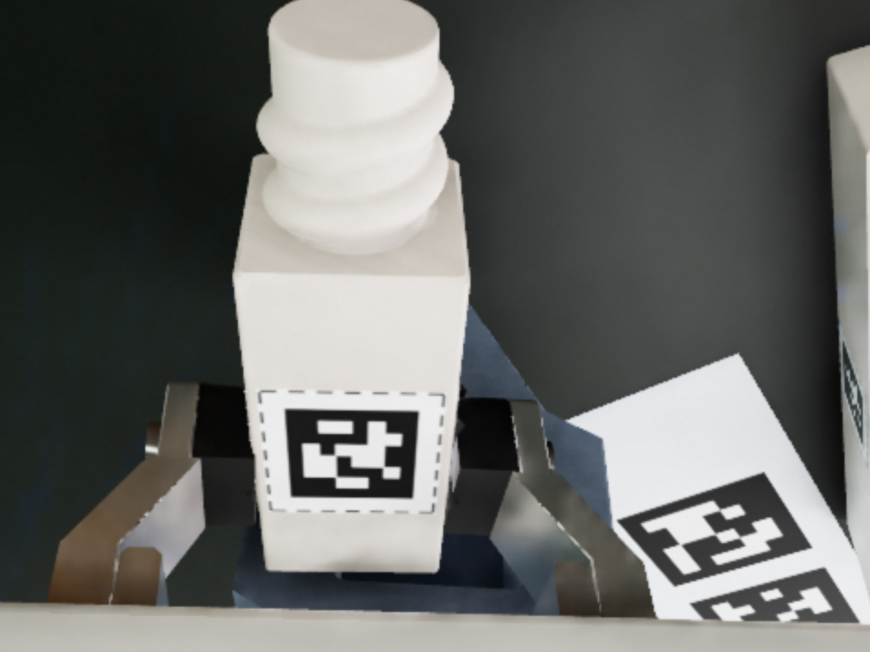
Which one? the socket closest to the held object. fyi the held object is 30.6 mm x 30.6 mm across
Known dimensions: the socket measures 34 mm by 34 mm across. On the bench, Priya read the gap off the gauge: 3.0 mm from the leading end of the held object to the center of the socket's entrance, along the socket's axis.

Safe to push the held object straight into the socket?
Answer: No. Swing the held object's tail end 4° toward the camera, pivoting on its leading end. Turn it 3° clockwise, as seen from its tail end. Move the held object 14 mm right and 3 mm away from the camera. Then push it straight in.

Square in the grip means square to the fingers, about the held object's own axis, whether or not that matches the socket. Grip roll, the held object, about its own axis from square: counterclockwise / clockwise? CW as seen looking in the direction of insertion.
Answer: Clockwise

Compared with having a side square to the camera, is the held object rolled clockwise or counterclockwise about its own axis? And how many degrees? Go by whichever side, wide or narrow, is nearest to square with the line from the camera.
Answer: Clockwise, 1°

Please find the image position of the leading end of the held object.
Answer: (353, 508)

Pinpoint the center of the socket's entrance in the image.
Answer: (430, 507)

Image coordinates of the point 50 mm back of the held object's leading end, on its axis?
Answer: (354, 286)

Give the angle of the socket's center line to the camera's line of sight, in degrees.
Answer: 36°

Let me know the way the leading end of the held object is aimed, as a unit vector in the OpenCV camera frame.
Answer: [-0.03, 0.67, 0.74]

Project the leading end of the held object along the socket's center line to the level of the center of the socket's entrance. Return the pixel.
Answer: (353, 517)

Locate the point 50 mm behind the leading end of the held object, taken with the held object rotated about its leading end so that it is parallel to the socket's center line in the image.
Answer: (354, 303)
